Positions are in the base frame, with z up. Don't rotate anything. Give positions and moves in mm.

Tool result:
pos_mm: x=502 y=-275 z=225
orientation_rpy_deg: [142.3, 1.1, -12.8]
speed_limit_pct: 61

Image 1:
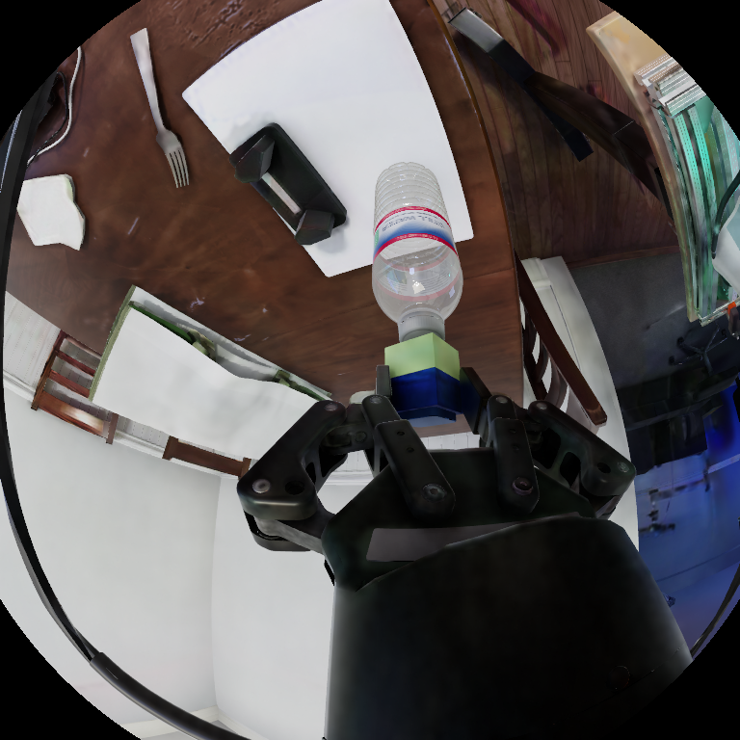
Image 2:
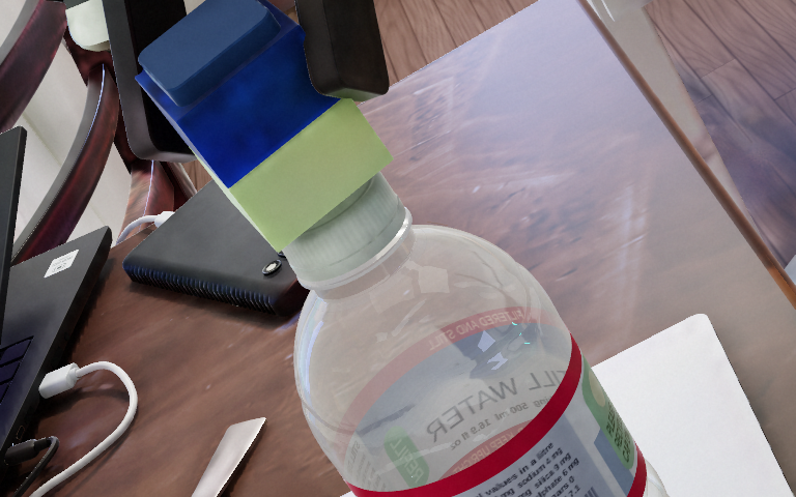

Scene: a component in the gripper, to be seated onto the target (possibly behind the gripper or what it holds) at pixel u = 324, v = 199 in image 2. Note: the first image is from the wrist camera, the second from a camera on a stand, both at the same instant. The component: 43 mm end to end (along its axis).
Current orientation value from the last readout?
[142.3, 1.1, -12.8]

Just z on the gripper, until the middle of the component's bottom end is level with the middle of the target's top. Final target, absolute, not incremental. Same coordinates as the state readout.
x=502 y=-275 z=219
